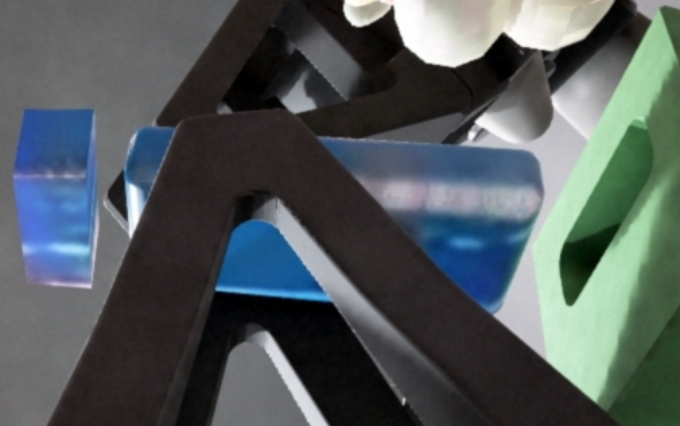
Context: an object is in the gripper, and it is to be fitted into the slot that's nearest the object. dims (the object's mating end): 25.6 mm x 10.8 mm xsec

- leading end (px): [522, 235]
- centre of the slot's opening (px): [602, 213]
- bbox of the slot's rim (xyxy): [559, 117, 653, 306]
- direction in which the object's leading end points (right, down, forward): [0.99, 0.07, 0.07]
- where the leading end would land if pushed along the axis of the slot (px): [600, 255]

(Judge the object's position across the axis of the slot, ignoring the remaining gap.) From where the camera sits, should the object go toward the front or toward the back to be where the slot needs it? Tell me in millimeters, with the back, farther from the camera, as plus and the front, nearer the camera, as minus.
+3.2 mm

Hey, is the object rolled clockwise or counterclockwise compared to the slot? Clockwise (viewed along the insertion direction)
clockwise

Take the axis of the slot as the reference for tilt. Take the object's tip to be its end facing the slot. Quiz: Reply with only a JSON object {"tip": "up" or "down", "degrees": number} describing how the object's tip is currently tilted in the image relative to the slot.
{"tip": "up", "degrees": 10}

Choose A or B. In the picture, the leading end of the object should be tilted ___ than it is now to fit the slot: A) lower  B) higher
A

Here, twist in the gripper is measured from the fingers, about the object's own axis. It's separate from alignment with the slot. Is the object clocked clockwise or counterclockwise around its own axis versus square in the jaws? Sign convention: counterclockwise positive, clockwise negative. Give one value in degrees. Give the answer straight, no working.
6
